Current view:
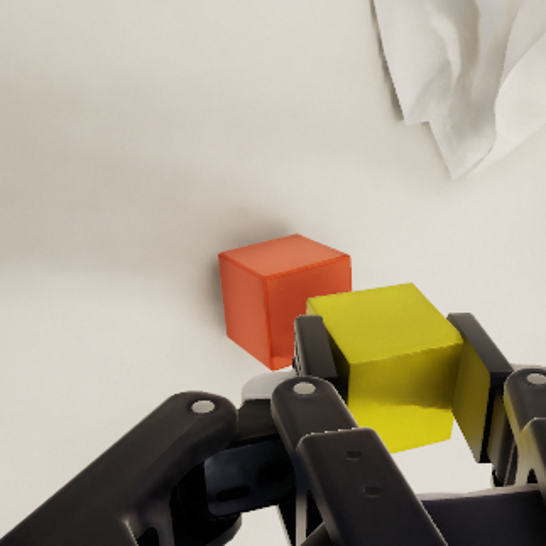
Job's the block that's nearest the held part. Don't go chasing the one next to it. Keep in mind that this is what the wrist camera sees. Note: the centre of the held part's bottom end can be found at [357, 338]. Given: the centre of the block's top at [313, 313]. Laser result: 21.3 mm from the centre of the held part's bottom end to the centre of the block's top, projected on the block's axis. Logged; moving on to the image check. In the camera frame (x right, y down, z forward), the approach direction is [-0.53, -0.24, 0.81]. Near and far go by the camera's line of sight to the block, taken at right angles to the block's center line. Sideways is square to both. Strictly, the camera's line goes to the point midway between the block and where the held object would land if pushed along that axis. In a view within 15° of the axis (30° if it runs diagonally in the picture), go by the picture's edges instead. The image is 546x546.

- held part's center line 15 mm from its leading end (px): [380, 370]
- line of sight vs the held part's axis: 40°
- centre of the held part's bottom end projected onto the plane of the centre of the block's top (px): [313, 314]
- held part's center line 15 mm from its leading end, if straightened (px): [393, 358]
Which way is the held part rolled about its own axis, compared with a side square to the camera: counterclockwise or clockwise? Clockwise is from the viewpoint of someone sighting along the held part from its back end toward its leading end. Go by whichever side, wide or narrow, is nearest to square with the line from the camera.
clockwise
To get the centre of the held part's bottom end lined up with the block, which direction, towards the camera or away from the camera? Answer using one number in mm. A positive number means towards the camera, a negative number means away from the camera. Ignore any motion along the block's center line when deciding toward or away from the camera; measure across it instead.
0.2
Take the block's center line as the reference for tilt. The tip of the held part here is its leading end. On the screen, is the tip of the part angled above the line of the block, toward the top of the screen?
Yes
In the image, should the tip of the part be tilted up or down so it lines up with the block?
down
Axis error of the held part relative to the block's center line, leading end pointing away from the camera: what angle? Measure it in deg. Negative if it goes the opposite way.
6
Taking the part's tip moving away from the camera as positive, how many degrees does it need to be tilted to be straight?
-6°
